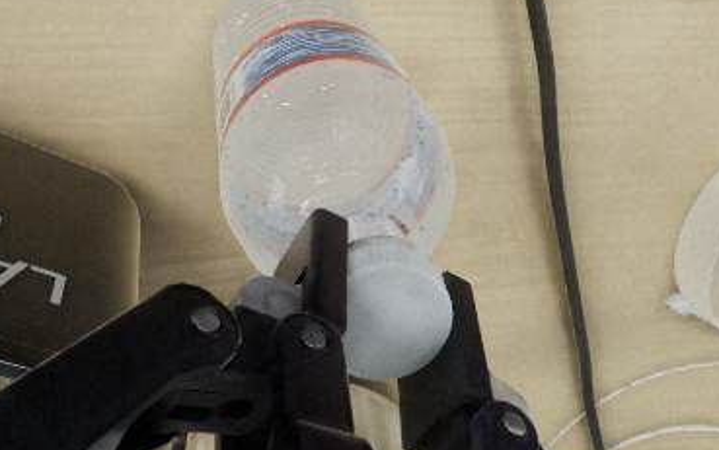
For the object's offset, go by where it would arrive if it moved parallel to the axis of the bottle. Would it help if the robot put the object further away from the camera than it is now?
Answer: Yes
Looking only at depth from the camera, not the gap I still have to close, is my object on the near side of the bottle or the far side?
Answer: It's on the near side.
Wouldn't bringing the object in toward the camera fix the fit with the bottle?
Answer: No
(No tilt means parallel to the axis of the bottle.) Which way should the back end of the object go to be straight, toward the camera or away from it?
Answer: Away from the camera, by 8°.
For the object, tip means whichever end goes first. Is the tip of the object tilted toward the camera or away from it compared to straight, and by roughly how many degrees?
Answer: Away from the camera, 8°
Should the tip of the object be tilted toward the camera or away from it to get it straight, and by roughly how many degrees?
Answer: Toward the camera, 8°
